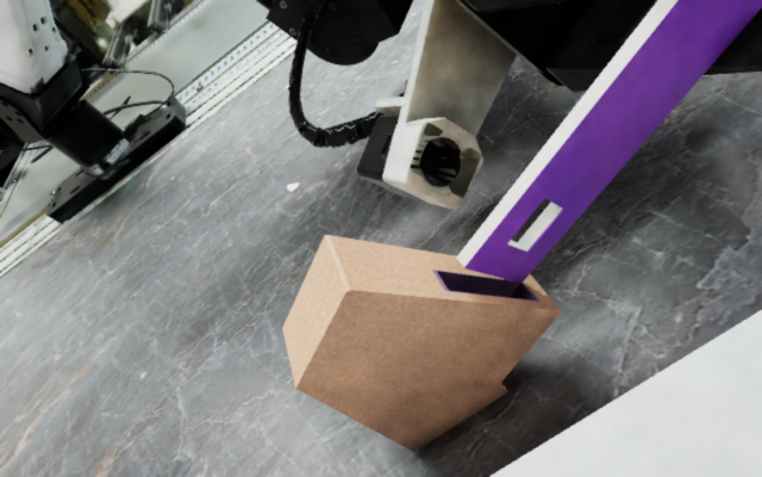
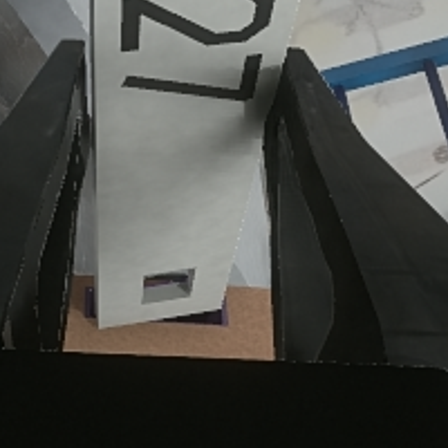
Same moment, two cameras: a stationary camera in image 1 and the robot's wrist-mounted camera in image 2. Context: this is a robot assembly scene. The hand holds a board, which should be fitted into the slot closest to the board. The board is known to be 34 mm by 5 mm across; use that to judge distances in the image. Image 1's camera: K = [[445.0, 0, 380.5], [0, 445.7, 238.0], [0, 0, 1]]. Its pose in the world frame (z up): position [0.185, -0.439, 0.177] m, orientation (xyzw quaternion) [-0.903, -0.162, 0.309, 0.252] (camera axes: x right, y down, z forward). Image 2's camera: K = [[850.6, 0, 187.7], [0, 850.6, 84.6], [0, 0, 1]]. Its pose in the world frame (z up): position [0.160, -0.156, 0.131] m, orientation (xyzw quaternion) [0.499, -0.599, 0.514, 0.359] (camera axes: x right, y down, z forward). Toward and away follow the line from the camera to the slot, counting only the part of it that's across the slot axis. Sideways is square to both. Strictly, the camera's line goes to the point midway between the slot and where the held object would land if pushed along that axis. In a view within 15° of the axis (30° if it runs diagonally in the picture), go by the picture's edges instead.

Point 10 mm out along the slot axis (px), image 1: (505, 262)
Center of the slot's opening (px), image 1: (488, 286)
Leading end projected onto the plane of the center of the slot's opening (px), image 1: (485, 279)
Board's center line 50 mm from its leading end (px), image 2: (169, 219)
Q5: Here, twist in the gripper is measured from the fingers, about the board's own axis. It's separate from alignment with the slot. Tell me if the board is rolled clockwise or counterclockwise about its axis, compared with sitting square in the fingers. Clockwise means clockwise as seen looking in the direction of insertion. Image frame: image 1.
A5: Counterclockwise
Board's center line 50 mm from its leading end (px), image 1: (601, 138)
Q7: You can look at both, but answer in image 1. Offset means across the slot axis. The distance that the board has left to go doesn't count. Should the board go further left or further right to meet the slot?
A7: right
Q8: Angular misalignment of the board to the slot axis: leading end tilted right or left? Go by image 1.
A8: Left
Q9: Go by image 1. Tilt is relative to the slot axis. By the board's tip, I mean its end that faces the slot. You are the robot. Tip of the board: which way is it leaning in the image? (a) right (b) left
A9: b
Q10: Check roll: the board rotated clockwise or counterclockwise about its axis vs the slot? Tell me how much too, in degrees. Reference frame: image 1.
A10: Counterclockwise, 9°
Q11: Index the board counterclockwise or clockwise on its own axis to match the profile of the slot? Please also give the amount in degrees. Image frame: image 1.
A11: Clockwise, 9°
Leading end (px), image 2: (158, 310)
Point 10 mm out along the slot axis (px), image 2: (165, 289)
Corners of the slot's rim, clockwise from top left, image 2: (90, 288), (220, 296), (223, 325), (89, 317)
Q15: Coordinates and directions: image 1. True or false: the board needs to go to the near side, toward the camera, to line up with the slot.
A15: True
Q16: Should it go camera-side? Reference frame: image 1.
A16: Yes.
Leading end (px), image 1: (490, 271)
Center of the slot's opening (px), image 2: (157, 306)
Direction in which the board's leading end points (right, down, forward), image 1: [-0.54, 0.77, 0.33]
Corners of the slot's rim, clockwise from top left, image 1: (436, 270), (521, 282), (536, 300), (448, 290)
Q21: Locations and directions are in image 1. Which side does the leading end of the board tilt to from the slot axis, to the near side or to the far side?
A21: Near side
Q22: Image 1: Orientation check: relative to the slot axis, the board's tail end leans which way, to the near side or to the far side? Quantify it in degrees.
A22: Far side, 10°
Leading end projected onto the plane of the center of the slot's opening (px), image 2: (155, 316)
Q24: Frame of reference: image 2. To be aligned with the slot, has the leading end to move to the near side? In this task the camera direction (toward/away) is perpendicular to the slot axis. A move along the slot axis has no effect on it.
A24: No
